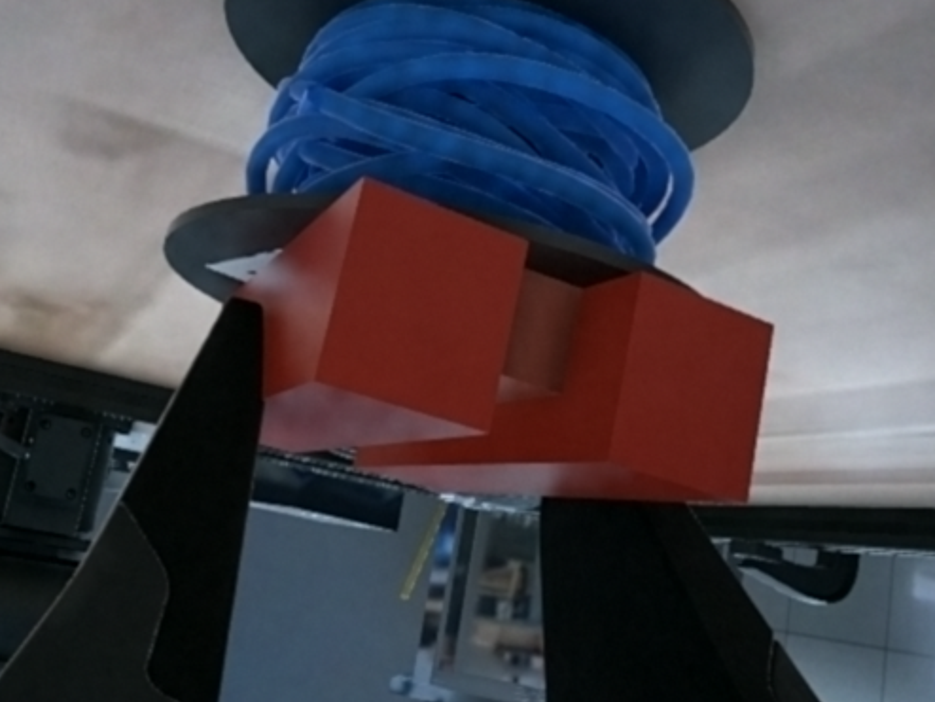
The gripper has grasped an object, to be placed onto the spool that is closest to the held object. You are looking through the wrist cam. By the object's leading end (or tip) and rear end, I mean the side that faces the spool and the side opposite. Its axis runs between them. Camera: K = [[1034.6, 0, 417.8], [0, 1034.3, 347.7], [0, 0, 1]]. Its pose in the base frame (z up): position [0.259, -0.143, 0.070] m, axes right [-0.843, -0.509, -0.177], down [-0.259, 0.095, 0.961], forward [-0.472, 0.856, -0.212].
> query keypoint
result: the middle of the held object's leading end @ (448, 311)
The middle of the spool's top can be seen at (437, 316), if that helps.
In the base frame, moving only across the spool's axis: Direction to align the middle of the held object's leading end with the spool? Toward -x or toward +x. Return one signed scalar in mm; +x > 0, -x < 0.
-3
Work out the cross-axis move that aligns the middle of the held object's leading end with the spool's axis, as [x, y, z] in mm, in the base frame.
[-3.5, 8.5, 0.0]
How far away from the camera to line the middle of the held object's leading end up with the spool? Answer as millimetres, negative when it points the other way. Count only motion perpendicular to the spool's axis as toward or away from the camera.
+9
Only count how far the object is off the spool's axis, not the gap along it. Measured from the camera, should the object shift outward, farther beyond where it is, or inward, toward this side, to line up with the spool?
Outward
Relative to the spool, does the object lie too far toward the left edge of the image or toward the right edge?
It lies too far toward the right edge.
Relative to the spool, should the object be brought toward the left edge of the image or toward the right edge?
It should be brought toward the left edge.
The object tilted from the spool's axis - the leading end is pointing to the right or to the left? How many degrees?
Right, 2°
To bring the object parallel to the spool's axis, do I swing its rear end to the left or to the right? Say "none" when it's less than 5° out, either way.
none
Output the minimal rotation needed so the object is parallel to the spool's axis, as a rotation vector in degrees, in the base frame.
[1, -2, 0]
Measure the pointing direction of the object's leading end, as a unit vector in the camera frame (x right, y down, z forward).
[0.21, -0.95, 0.21]
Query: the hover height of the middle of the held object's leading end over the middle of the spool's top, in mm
2 mm
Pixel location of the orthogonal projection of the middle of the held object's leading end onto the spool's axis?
(435, 327)
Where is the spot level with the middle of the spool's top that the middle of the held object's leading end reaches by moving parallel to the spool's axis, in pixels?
(451, 299)
